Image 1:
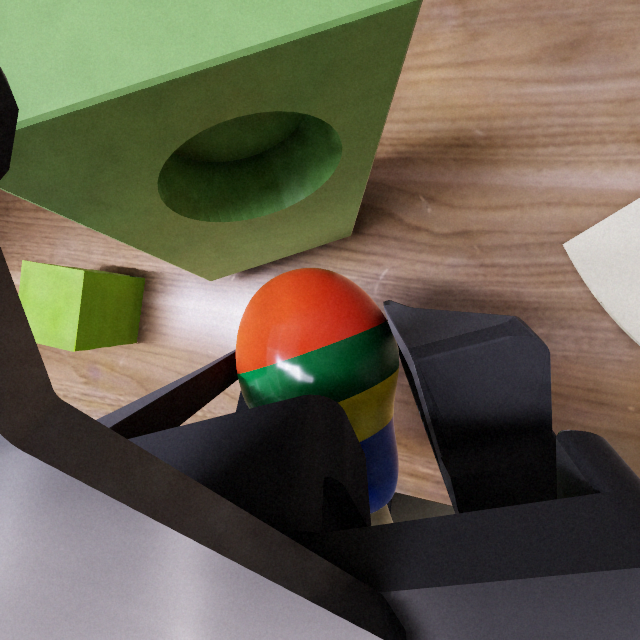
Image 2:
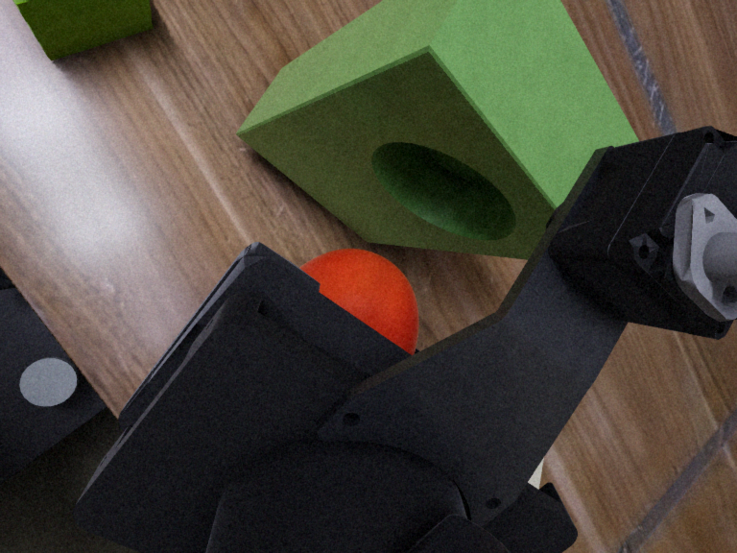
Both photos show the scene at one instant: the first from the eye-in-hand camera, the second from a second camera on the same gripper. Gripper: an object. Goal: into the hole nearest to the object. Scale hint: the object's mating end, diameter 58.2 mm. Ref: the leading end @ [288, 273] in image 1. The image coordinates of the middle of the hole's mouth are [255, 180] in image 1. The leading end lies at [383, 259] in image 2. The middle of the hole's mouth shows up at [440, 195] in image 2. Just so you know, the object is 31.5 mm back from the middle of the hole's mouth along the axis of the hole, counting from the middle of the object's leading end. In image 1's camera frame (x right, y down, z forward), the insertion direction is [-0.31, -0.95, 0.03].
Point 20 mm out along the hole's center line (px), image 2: [416, 237]
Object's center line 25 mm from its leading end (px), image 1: [309, 334]
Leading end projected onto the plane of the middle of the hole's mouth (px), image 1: [263, 196]

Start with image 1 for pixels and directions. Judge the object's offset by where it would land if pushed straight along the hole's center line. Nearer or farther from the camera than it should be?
farther

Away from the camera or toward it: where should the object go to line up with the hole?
Toward it
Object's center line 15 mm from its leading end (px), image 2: [364, 290]
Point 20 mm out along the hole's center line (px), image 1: [273, 234]

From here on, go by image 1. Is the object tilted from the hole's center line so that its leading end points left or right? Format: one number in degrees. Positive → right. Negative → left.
-1

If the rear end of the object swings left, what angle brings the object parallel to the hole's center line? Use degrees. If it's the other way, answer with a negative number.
+1
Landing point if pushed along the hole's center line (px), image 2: [419, 196]

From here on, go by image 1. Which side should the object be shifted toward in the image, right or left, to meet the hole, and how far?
Left, 0.7 mm

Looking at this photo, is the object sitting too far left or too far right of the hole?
It's sitting too far right.
